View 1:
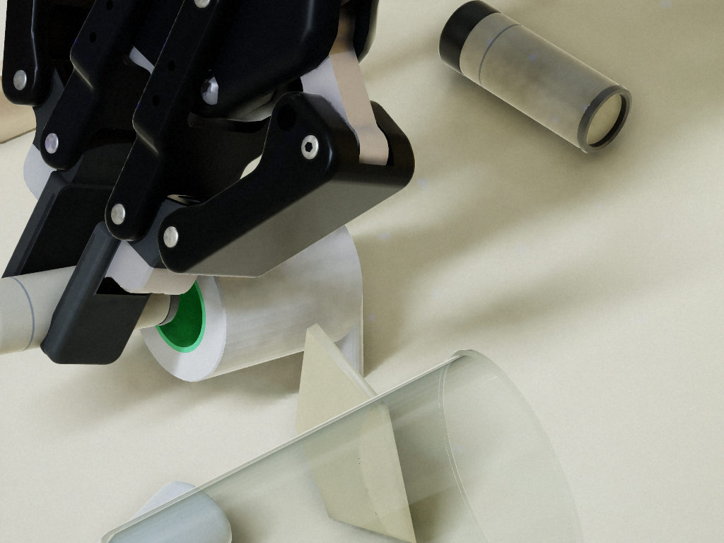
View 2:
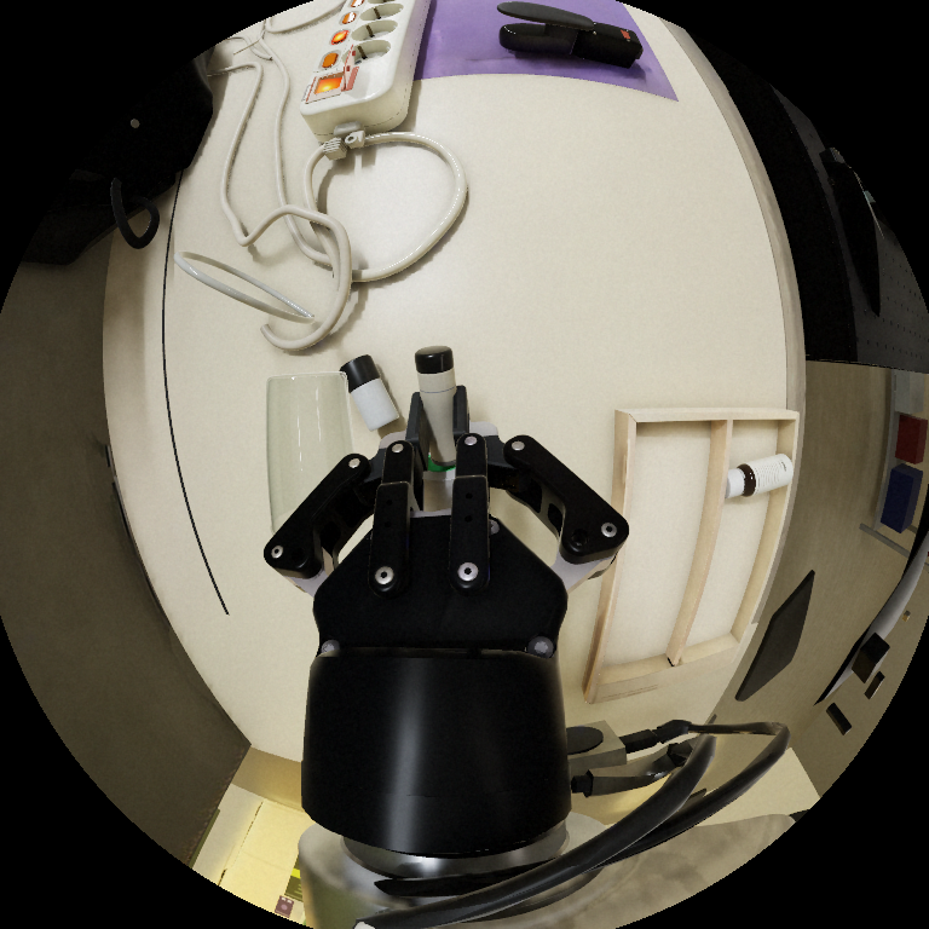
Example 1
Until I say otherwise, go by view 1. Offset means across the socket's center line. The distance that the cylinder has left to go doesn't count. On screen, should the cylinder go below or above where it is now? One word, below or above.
below
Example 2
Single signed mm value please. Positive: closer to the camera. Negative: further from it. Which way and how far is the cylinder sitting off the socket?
1.3
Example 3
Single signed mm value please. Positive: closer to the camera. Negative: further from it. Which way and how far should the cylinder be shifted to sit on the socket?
-1.3
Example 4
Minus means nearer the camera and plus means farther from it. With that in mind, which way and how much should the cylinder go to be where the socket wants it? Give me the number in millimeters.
+1.3 mm
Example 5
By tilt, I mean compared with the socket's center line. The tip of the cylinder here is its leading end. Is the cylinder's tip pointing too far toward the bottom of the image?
Yes
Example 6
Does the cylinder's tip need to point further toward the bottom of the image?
No
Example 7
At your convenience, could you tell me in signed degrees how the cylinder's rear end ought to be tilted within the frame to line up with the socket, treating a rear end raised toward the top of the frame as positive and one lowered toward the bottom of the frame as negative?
-3.7°
